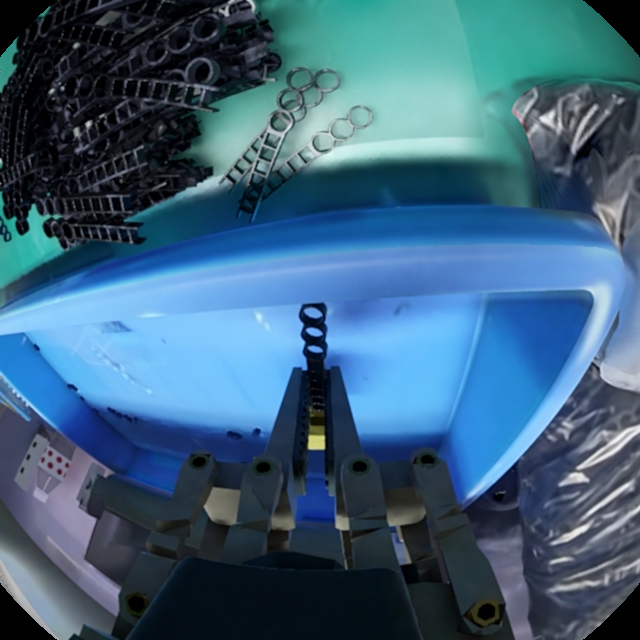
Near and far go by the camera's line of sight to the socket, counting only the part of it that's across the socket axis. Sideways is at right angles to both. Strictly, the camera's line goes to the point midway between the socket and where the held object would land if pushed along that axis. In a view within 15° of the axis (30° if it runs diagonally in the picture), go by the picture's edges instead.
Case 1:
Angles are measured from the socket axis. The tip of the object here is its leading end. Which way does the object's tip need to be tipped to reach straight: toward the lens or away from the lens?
Away from the lens, by 9°.

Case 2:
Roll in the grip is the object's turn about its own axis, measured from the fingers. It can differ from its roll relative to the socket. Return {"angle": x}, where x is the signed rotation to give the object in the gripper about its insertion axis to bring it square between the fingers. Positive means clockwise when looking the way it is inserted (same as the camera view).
{"angle": -9}

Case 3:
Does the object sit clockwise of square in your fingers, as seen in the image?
Yes

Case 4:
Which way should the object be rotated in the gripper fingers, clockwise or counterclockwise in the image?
Counterclockwise

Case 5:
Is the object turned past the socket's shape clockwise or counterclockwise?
clockwise

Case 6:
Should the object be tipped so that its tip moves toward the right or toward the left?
Its tip should move toward the left.

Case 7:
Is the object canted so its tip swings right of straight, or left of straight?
Right

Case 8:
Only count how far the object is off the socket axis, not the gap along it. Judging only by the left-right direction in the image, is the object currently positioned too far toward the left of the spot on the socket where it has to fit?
Yes

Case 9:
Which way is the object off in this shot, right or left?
It's off to the left.
